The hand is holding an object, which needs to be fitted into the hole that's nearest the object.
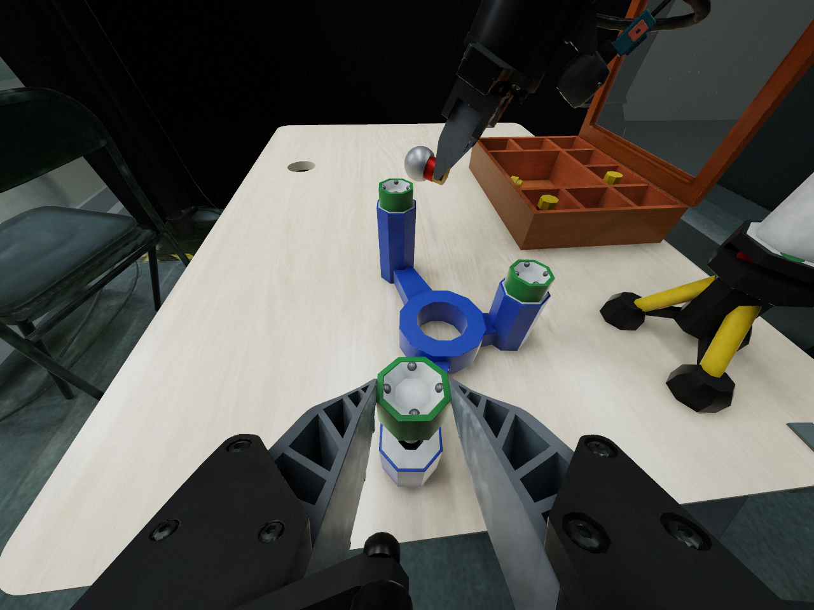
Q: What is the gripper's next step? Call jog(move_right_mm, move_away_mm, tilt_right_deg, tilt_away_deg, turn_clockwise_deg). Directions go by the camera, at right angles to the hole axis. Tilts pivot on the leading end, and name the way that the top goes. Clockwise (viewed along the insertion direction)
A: jog(0.0, 5.0, 1, -5, 0)
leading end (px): (410, 433)
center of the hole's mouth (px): (410, 436)
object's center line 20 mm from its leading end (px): (411, 415)
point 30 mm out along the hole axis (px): (412, 416)
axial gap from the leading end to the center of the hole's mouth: 19.5 mm
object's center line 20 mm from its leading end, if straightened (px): (411, 419)
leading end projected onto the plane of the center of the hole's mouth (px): (409, 445)
